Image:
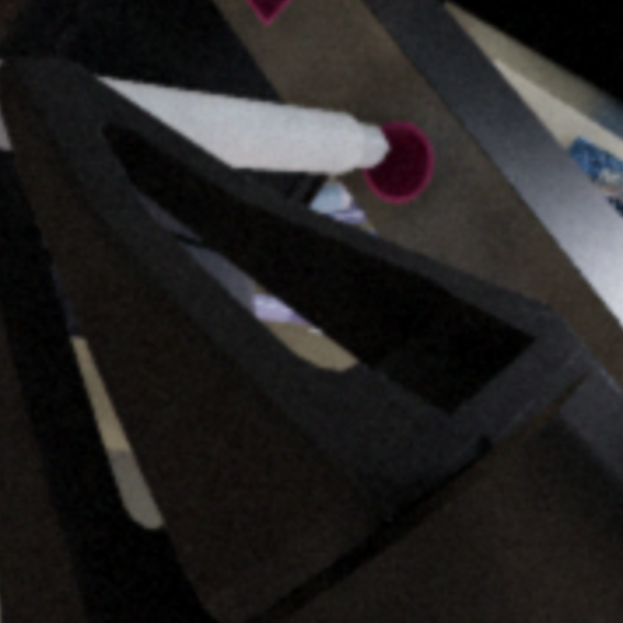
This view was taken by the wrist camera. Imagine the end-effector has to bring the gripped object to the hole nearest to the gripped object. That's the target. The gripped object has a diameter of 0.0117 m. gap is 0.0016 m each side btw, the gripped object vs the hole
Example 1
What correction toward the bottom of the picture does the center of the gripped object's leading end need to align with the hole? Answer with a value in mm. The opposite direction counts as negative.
+2.8
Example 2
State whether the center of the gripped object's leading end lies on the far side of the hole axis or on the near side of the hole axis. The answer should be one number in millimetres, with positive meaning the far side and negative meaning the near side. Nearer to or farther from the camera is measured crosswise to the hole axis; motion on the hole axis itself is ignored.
+2.6
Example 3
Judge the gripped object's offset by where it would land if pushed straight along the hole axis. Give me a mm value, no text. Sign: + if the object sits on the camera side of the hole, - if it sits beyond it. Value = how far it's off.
-2.6
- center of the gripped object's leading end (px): (386, 147)
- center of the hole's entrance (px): (397, 162)
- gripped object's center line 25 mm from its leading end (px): (318, 141)
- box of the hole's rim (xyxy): [366, 126, 429, 198]
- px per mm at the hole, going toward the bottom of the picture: 4.8
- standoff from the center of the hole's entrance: 0.9 mm
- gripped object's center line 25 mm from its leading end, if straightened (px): (317, 140)
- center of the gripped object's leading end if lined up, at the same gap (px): (395, 161)
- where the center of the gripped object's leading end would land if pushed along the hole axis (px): (388, 147)
